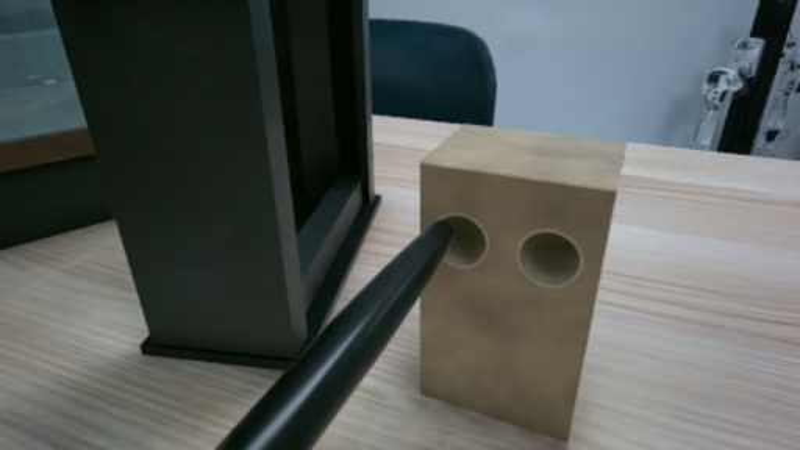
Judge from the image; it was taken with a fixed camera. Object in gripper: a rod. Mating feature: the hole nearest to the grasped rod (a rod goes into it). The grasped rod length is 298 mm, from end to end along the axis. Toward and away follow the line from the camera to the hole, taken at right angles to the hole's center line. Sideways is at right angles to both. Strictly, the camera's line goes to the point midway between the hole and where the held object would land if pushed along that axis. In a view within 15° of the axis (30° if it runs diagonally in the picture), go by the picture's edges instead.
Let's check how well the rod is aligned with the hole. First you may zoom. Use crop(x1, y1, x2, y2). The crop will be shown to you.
crop(360, 170, 520, 330)
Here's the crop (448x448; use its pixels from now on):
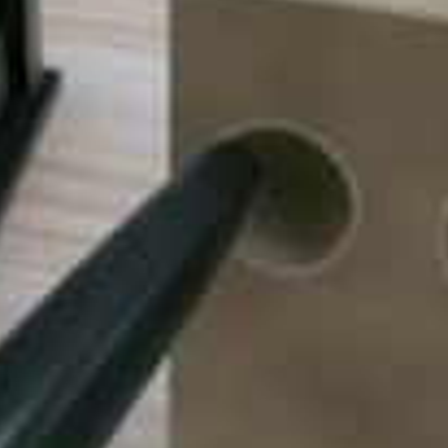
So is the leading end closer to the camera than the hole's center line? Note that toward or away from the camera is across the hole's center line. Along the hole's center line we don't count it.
yes
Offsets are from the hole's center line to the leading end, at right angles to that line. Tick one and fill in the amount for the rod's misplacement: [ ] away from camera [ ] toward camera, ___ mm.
Toward camera, 5 mm
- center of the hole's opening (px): [277, 199]
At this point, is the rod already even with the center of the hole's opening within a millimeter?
no
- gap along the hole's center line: 6 mm
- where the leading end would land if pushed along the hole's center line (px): [261, 139]
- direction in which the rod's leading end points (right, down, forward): [0.42, -0.42, 0.80]
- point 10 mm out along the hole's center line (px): [244, 246]
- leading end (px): [239, 166]
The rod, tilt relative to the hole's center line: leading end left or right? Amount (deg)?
0°
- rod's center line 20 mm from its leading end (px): [159, 267]
